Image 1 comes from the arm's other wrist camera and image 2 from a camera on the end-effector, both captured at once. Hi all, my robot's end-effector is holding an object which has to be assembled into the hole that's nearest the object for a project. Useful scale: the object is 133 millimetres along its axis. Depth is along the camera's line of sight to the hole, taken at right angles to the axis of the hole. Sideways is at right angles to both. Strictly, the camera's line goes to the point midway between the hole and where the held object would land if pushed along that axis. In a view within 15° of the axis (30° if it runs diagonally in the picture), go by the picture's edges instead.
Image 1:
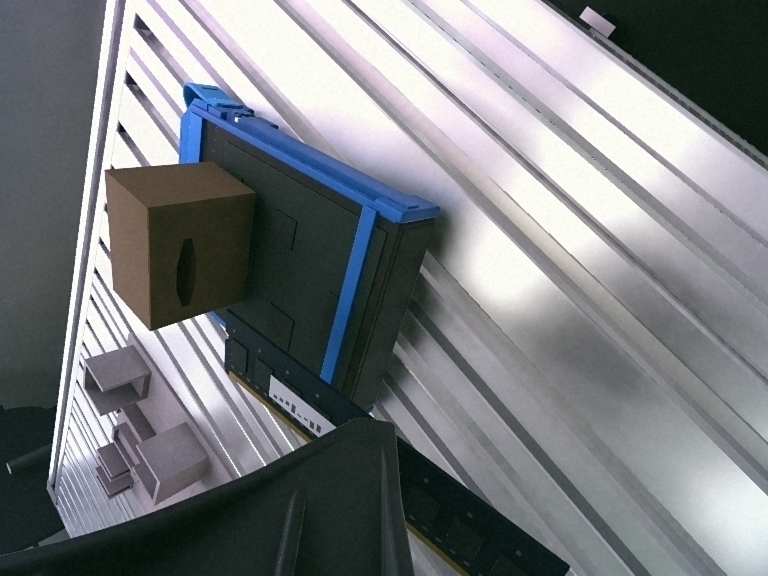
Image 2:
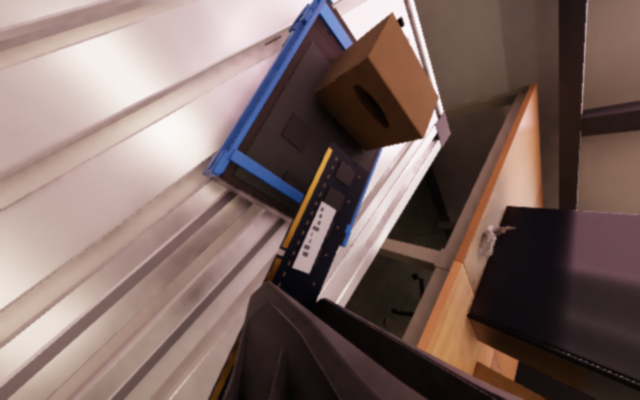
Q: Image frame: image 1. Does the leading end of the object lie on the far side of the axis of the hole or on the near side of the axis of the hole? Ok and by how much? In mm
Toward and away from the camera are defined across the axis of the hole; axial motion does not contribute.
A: 1.0 mm to the near side
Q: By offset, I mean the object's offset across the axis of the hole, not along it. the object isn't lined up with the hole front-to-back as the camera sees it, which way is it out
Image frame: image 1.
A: forward, toward the camera
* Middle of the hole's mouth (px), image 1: (186, 273)
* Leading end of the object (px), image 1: (226, 341)
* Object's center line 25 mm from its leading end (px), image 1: (268, 375)
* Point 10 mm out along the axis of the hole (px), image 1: (198, 285)
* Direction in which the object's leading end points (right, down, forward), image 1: [-0.77, -0.44, 0.45]
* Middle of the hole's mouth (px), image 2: (372, 107)
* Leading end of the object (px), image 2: (350, 158)
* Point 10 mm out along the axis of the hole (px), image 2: (366, 120)
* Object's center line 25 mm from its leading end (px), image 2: (331, 201)
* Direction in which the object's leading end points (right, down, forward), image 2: [0.40, -0.89, 0.21]
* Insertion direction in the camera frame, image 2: [0.43, -0.86, 0.28]
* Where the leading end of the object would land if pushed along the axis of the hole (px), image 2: (378, 99)
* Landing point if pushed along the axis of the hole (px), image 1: (170, 285)
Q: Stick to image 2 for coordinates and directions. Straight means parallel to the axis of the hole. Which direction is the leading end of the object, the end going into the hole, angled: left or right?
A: left
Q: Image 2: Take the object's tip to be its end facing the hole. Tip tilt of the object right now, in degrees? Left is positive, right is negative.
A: +2°
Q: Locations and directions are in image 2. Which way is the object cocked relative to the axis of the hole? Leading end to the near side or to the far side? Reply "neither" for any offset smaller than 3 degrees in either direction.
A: Near side
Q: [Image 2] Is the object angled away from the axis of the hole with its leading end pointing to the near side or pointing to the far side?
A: Near side
